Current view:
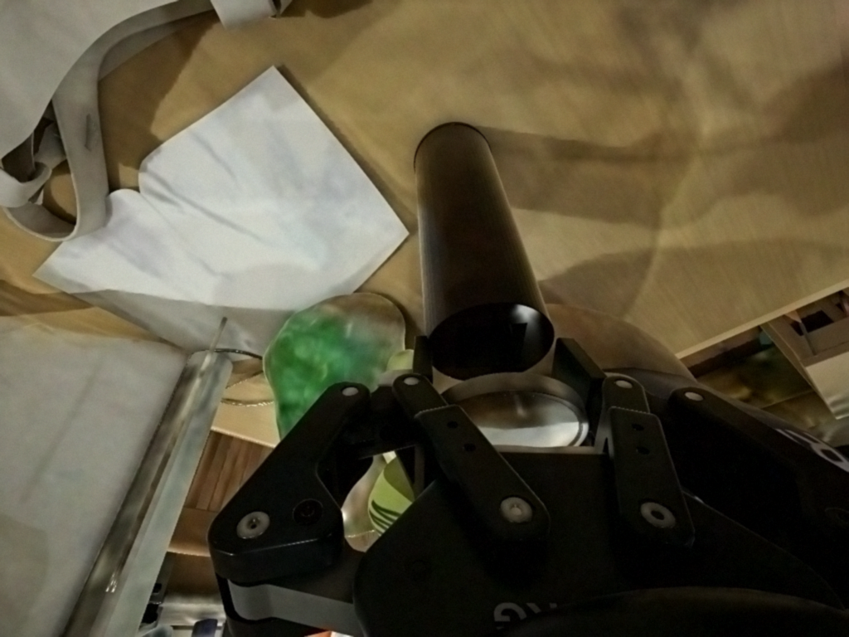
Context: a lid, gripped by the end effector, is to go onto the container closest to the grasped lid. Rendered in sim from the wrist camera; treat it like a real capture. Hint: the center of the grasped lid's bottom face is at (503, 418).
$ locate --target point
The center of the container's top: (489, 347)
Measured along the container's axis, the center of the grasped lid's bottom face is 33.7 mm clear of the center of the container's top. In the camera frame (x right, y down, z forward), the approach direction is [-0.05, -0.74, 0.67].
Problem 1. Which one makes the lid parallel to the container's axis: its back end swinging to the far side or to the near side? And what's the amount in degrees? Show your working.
If it were straight, the lid would be seen about 64° from end-on
It's seen about 60° from end-on
Its back end leans 64 - 60 = 4° to the near side, so its leading end points to the far side
So: Far side, 4°
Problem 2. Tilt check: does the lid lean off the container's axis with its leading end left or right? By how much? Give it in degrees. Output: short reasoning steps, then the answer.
Leading end at (503, 418)
10 mm back along its center line: (506, 444)
If it were straight, that would be at (508, 445)
The difference has a component of 1.6 px left
At about 2.91 px/mm, that's 1.6 / 2.91 = 0.5 mm
Its back end leans asin(0.5 / 10) = 3° that way, so its leading end points right
So: Right, 3°
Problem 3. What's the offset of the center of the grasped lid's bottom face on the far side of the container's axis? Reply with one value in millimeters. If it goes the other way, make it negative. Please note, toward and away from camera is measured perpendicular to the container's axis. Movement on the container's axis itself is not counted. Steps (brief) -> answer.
Leading end at (503, 418), container at (489, 347)
Gap along the axis ≈ 33.7 mm
Pushed straight on, it lands at (489, 346)
Its miss has a component of 1.2 px to the near side
Scale that way ≈ 1.42 px/mm
Offset = 1.2 / 1.42 = 0.8 mm
So: -0.8
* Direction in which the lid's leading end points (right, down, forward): [0.03, -0.71, 0.71]
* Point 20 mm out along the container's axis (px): (497, 387)
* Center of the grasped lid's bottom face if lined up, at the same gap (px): (504, 419)
